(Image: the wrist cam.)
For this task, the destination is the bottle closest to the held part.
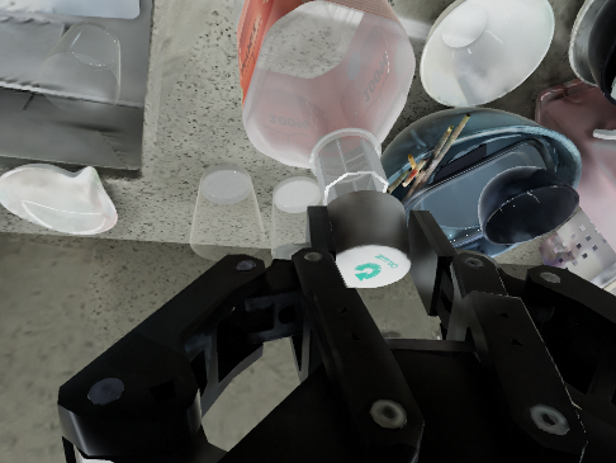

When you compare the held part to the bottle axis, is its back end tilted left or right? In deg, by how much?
left, 9 deg
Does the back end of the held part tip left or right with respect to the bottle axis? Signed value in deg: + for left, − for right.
9
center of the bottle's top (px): (355,194)
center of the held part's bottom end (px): (362,216)
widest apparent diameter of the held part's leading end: 84 px
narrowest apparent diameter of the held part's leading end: 51 px
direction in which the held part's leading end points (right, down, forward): [0.02, -0.74, 0.67]
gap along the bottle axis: 11.9 mm
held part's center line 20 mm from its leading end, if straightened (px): (375,259)
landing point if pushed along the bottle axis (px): (356,194)
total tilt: 9 deg
